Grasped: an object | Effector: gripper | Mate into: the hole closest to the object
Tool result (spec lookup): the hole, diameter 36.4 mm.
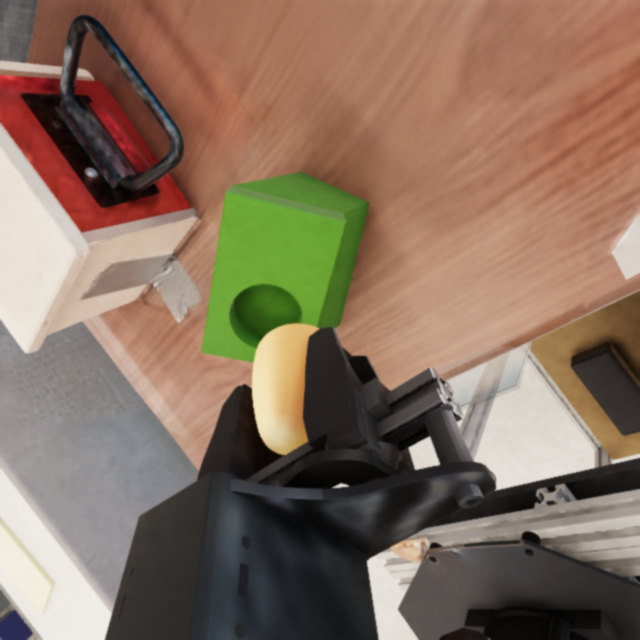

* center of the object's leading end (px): [300, 361]
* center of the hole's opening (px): [266, 317]
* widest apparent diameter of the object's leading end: 89 px
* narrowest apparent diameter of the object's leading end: 73 px
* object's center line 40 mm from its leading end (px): [286, 435]
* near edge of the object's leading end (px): [304, 322]
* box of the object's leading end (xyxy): [256, 322, 344, 396]
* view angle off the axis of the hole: 25.6°
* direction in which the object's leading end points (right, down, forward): [0.06, -0.48, 0.88]
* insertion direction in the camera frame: [-0.04, -0.43, 0.90]
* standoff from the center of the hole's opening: 49.7 mm
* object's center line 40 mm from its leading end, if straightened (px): [300, 430]
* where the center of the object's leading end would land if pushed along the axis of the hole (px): [300, 309]
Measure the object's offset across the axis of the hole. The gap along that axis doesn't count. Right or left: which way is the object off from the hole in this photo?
It's off to the right.
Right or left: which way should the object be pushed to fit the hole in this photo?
It should be pushed to the left.
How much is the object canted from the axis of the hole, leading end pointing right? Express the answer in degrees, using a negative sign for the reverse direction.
5.5
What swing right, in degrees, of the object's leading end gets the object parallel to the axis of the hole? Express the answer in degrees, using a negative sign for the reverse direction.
-5.5
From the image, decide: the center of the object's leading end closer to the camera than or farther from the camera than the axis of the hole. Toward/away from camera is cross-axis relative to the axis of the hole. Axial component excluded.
closer
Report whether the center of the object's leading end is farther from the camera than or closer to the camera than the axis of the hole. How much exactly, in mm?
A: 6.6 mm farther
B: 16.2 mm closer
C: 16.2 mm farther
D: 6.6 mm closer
D
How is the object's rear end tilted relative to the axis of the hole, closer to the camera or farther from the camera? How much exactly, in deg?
farther, 3.9°
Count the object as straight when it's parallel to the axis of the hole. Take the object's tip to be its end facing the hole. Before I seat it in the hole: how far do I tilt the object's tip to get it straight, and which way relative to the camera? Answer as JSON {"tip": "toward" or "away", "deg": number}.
{"tip": "away", "deg": 3.9}
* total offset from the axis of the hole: 17.9 mm
